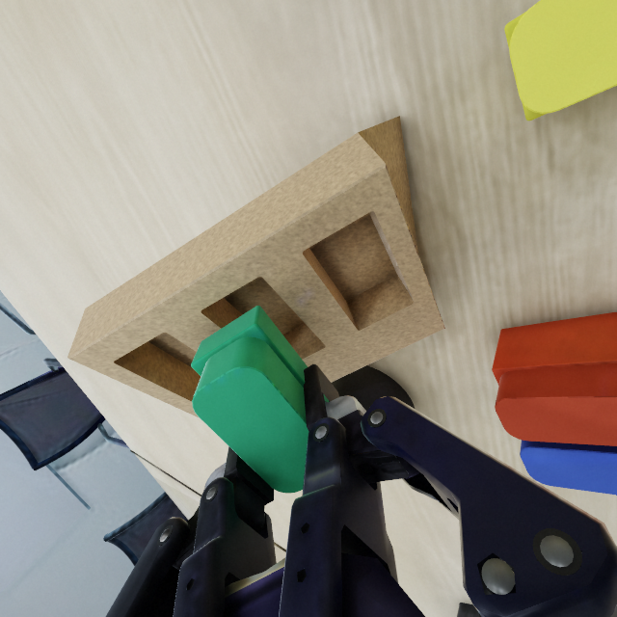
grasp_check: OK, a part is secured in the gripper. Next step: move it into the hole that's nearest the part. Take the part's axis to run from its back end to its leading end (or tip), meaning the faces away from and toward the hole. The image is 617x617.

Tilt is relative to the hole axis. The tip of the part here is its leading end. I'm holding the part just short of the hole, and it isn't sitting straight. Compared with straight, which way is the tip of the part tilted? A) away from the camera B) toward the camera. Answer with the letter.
A
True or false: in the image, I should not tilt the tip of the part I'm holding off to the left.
False
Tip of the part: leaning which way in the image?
Right
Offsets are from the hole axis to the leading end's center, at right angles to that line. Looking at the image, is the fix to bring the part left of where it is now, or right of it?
The fix is to bring it right.
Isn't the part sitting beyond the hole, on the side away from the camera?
Yes
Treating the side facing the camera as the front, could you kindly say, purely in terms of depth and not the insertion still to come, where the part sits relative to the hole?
Behind it
